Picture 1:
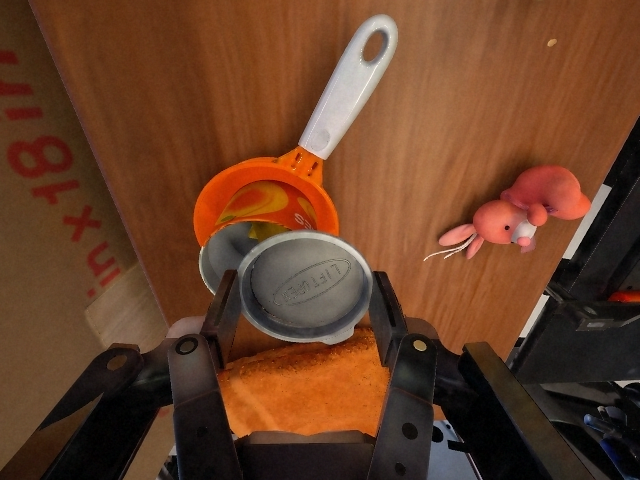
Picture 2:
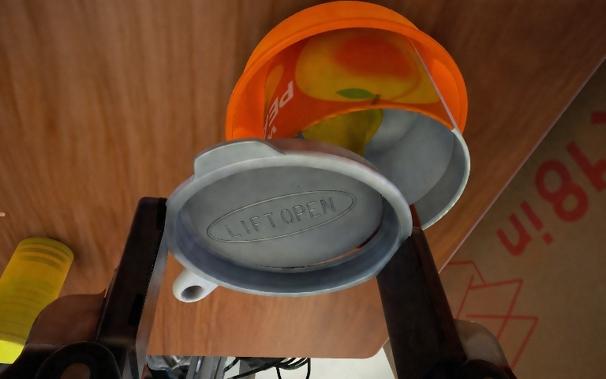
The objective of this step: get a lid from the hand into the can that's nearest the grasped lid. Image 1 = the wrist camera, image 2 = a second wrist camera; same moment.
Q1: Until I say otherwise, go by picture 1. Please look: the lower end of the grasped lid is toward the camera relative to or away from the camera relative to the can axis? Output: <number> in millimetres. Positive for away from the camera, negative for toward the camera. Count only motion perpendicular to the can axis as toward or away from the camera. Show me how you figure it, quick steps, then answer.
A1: Picture 1: leading end at (305, 281), can at (260, 271)
Picture 2: leading end at (287, 215), can at (365, 189)
Let g be the gap along the axis, d the offset away from picture 1's camera, and s the offset to the right in picture 1
s ≈ 23.9 mm
In picture 1 it looks 0.6 mm out along the axis: 0.63 g + 0.77 d - 0.09 s = 0.6
In picture 2 it looks 2.3 mm out along the axis: 0.74 g - 0.55 d - 0.39 s = 2.3
Solving: g = 11.4 mm, d = -5.8 mm
Answer: -5.8
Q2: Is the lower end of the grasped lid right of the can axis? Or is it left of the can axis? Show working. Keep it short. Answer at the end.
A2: Leading end at (305, 281), can at (260, 271)
Gap along the axis ≈ 11.5 mm
Pushed straight in, it lands at (305, 267)
Its miss has a component of 44.8 px right
Scale that way ≈ 1.87 px/mm
Offset = 44.8 / 1.87 = 24.0 mm
Answer: Right
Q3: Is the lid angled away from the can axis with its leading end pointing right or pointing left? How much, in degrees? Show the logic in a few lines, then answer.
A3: Leading end at (305, 281)
10 mm back along its center line: (305, 294)
If it were straight, that would be at (305, 295)
The difference has a component of 0.1 px left
At about 2.11 px/mm, that's 0.1 / 2.11 = 0.0 mm
Its tail end leans asin(0.0 / 10) = 0° that way
Answer: 0 deg
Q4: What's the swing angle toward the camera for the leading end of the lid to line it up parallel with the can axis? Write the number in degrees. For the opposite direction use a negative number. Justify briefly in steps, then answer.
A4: If it were straight, the lid would be seen about 40° from end-on
It's seen about 37° from end-on
Its tail end leans 40 - 37 = 3° toward the camera, so its leading end points away from the camera
Answer: +3
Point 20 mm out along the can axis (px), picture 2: (376, 241)
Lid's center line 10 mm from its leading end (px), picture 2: (287, 245)
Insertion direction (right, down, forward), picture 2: [-0.05, -0.72, 0.69]
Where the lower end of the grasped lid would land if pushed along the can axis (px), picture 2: (286, 186)
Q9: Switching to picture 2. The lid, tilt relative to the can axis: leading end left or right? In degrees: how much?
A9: 1 deg right
